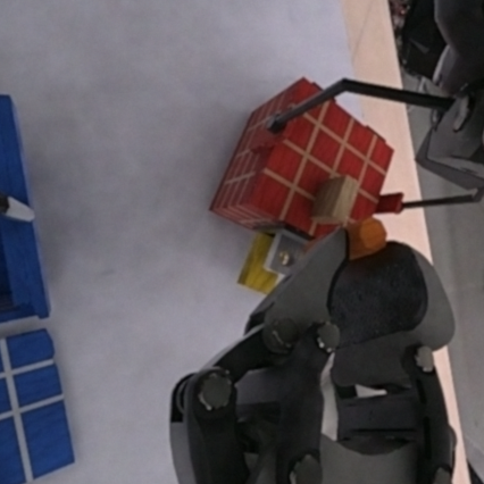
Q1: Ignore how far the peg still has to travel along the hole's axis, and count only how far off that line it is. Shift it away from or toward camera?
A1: Toward

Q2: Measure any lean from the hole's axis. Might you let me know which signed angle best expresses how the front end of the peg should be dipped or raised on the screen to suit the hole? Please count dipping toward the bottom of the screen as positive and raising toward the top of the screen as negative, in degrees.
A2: -12°

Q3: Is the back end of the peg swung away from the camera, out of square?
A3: No

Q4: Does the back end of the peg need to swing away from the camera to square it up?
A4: Yes
